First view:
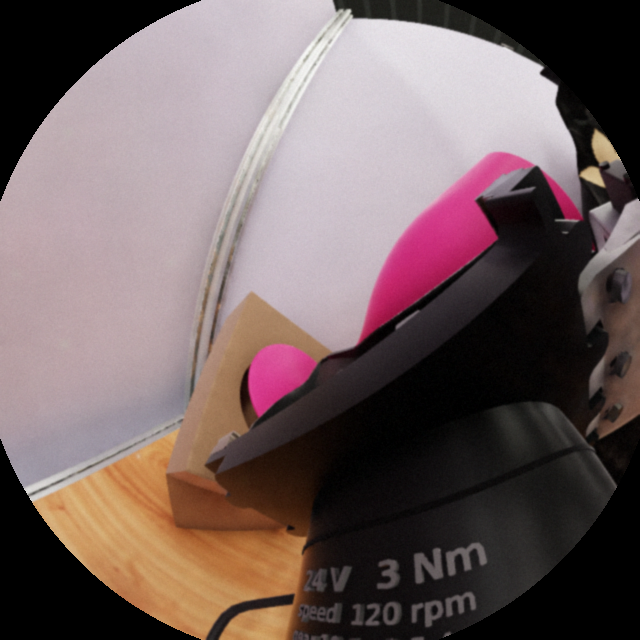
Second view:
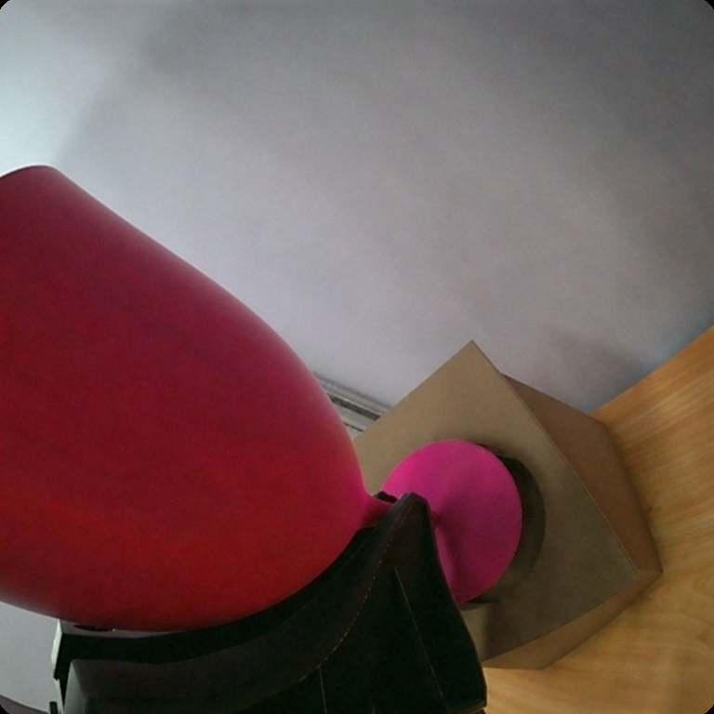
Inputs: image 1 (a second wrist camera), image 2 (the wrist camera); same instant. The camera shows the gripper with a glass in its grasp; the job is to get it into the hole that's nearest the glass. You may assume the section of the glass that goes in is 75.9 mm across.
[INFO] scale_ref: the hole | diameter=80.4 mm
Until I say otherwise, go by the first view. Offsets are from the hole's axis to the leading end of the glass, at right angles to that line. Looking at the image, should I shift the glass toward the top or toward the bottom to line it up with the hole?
Shift it toward the bottom of the image.
